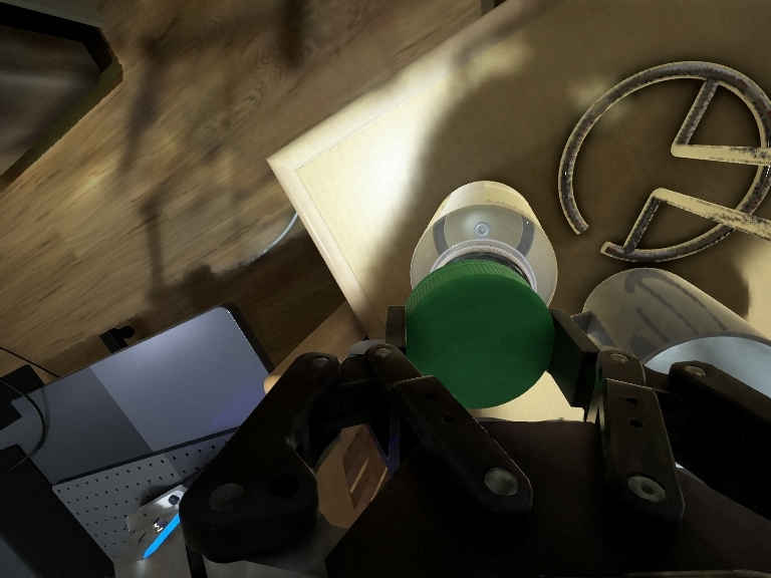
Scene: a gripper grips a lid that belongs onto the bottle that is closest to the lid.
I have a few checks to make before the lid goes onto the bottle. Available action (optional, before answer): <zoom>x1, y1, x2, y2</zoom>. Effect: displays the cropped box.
<zoom>320, 220, 560, 460</zoom>
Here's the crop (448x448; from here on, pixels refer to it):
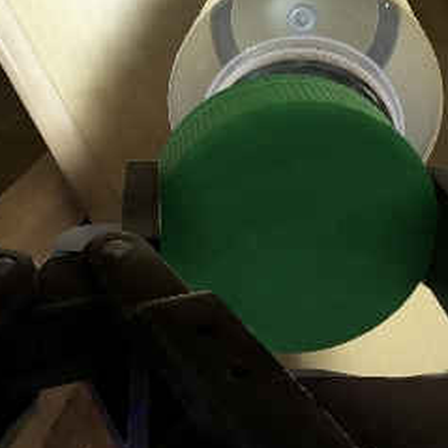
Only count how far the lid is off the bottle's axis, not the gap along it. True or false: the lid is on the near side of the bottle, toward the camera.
False
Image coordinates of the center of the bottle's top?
(298, 149)
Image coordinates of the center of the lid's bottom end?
(279, 197)
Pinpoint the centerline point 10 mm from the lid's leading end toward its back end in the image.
(287, 217)
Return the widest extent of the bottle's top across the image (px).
195
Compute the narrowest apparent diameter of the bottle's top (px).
173
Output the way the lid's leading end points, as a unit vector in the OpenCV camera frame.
[0.02, -0.35, 0.94]
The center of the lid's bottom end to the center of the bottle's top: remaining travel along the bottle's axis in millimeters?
25.6 mm
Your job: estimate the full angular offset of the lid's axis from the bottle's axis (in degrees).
11.9
